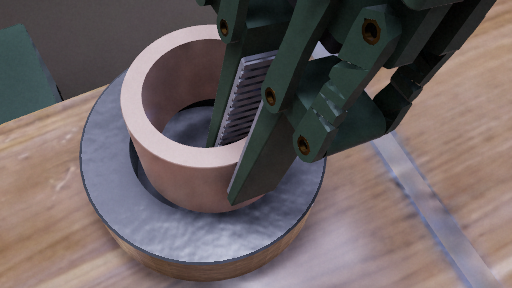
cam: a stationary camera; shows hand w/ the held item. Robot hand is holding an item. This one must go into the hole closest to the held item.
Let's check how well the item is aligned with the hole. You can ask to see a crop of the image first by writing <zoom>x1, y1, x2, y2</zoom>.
<zoom>60, 18, 330, 288</zoom>
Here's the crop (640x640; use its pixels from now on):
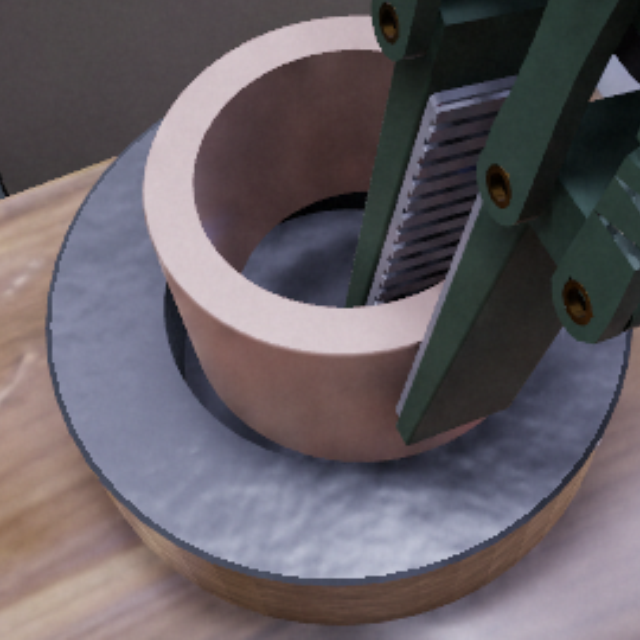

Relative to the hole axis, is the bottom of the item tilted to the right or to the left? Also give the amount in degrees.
Right, 2°

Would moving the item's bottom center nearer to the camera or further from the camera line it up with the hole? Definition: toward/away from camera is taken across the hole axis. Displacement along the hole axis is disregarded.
Further

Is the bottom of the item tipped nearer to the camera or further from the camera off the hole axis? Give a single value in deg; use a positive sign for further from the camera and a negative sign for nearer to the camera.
-3

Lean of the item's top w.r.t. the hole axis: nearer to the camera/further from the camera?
Further
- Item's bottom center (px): (367, 300)
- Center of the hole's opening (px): (344, 294)
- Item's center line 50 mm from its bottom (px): (351, 170)
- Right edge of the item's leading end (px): (540, 286)
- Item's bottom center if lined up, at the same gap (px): (343, 284)
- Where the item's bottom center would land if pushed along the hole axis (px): (368, 309)
